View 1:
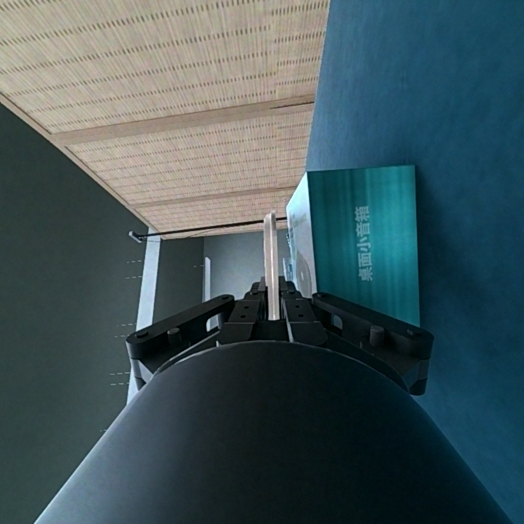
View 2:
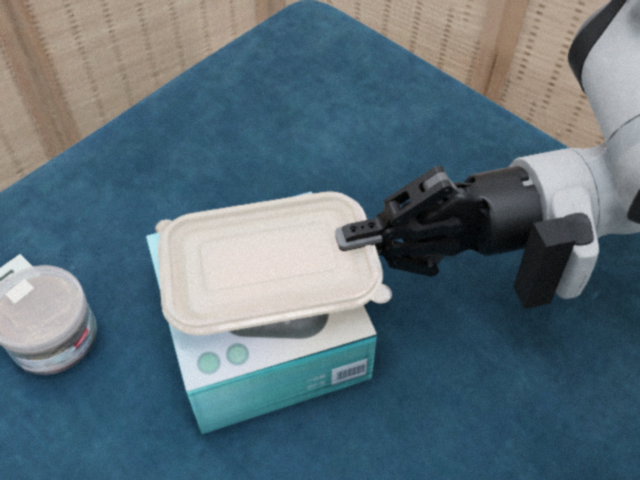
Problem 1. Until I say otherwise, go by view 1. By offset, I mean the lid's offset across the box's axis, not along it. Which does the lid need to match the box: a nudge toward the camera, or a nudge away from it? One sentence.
It needs a nudge away from the camera.
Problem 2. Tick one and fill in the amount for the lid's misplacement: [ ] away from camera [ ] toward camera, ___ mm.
Toward camera, 13 mm
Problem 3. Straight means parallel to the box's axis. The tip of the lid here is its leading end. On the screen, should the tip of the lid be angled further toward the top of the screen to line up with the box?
Yes
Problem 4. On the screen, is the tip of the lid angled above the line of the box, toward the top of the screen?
No
